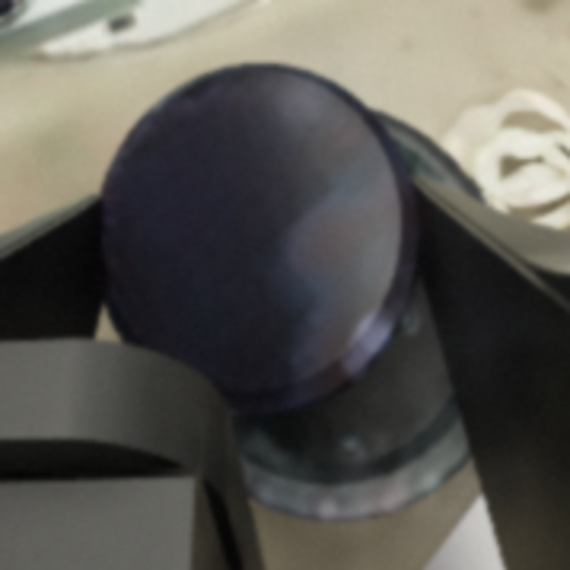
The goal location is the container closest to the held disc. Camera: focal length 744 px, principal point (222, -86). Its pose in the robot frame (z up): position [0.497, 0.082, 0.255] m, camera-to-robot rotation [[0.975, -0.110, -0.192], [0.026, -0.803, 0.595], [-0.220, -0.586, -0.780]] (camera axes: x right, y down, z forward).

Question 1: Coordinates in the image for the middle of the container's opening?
(316, 278)

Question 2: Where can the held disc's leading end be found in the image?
(260, 230)

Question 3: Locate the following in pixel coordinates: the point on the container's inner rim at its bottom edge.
(331, 485)

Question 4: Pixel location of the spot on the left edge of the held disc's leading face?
(114, 239)

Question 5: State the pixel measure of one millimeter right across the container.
5.2

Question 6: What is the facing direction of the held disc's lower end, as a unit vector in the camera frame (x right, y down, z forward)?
[0.23, 0.57, 0.79]

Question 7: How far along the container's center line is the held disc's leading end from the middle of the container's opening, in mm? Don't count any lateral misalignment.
Unclear when looking along the axis: probably 0 to 13 mm. A look from the side would settle it.

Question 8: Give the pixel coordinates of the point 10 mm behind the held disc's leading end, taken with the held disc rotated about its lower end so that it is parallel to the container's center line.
(250, 216)

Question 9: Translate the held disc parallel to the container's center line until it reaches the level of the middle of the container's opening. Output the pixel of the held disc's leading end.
(268, 241)

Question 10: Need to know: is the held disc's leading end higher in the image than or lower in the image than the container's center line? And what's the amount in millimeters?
7.1 mm higher

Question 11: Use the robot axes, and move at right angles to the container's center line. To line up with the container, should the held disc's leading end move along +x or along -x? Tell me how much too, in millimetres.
9.3 mm +x

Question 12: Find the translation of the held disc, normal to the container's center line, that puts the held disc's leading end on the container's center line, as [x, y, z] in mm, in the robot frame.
[9.3, -6.9, 0.0]

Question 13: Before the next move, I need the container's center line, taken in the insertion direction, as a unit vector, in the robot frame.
[0.00, 0.00, -1.00]

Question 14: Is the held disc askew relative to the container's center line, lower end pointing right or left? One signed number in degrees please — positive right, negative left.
0.4
